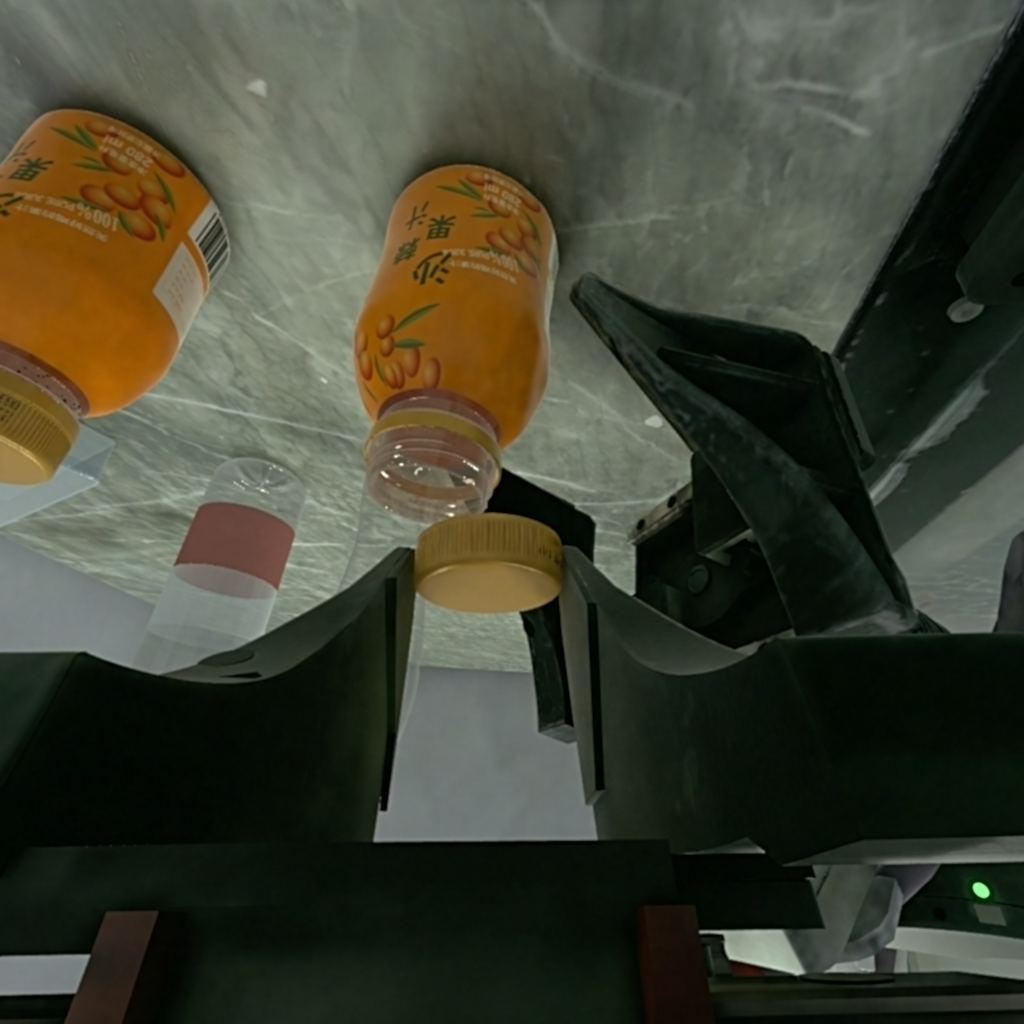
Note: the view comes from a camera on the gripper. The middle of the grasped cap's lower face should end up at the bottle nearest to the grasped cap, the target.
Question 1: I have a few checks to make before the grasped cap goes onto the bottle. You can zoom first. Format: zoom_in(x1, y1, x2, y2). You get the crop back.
zoom_in(270, 310, 730, 770)
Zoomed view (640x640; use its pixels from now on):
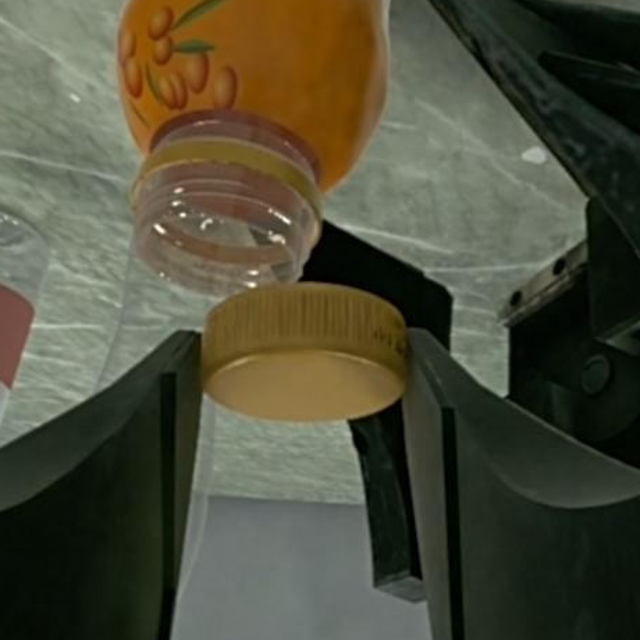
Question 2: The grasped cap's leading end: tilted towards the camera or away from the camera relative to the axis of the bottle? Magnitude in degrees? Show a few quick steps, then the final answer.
If it were straight, the grasped cap would be seen about 66° from end-on
It's seen about 65° from end-on
Its rear end leans 66 - 65 = 1° towards the camera, so its leading end points away from the camera
Answer: 1° away
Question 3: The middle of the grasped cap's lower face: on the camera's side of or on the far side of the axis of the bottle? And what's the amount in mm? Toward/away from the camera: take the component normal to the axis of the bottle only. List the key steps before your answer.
Leading end at (304, 331), bottle at (218, 261)
Gap along the axis ≈ 12.5 mm
Pushed straight on, it lands at (310, 277)
Its miss has a component of 2.2 px away from the camera
Scale that way ≈ 2.32 px/mm
Offset = 2.2 / 2.32 = 0.9 mm
Answer: 0.9 mm to the far side
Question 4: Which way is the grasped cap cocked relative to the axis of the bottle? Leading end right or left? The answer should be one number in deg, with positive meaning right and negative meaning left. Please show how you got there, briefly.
Leading end at (304, 331)
10 mm back along its center line: (304, 377)
If it were straight, that would be at (299, 378)
The difference has a component of 4.9 px right
At about 5.13 px/mm, that's 4.9 / 5.13 = 1.0 mm
Its rear end leans asin(1.0 / 10) = 6° that way, so its leading end points left
Answer: -6
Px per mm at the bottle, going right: 4.9
